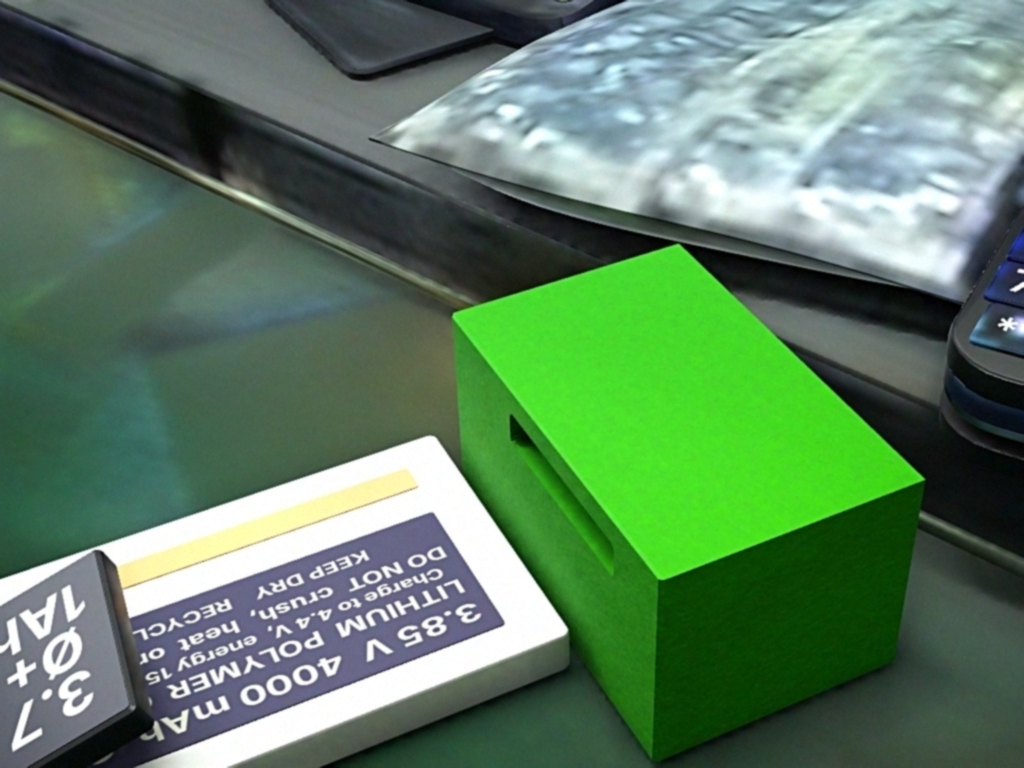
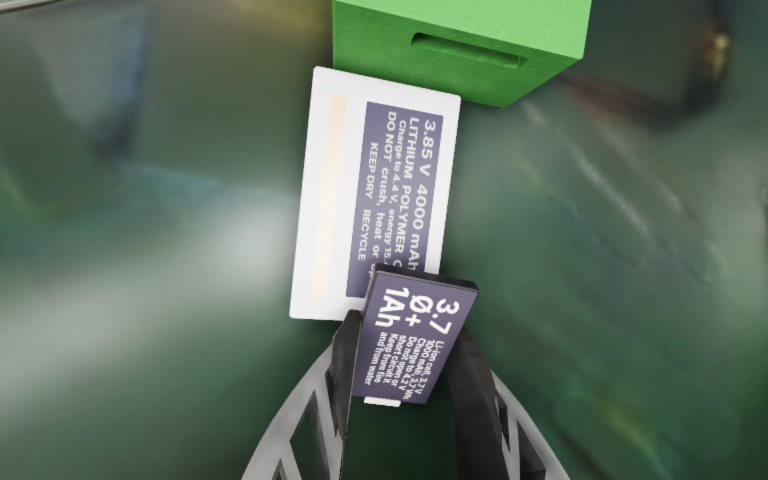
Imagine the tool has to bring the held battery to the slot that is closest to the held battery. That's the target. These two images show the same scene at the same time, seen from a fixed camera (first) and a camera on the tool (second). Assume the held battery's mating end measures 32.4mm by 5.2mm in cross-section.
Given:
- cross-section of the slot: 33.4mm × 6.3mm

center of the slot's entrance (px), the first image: (559, 491)
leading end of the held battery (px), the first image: (127, 631)
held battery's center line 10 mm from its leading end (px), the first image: (63, 669)
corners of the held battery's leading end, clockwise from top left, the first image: (98, 543), (118, 564), (158, 728), (136, 707)
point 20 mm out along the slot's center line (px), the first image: (434, 535)
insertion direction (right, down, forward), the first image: [0.90, -0.29, 0.32]
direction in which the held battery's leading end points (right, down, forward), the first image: [0.86, -0.51, 0.00]
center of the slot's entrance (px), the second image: (469, 51)
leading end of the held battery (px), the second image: (428, 275)
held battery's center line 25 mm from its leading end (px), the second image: (404, 339)
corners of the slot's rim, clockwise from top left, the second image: (415, 31), (530, 58), (516, 69), (409, 45)
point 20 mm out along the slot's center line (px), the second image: (460, 123)
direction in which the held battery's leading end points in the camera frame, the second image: [0.26, -0.88, -0.40]
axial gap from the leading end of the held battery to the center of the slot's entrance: 64.4 mm
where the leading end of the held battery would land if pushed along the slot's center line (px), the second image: (457, 50)
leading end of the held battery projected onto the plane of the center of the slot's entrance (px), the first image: (549, 482)
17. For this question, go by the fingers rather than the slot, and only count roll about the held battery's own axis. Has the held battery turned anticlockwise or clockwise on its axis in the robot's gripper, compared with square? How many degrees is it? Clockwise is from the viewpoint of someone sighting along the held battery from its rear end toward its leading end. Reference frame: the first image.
0°
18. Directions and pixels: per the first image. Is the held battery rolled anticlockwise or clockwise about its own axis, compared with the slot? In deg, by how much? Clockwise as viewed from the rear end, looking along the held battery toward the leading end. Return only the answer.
anticlockwise, 1°
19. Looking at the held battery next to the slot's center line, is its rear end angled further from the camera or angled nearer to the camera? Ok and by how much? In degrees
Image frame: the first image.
further, 19°
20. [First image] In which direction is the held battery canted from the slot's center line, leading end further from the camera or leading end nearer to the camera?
nearer
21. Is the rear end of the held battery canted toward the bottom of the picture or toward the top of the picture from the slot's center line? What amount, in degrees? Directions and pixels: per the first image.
down, 11°
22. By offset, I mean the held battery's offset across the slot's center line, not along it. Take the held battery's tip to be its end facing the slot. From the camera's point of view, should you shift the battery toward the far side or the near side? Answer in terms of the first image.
The near side
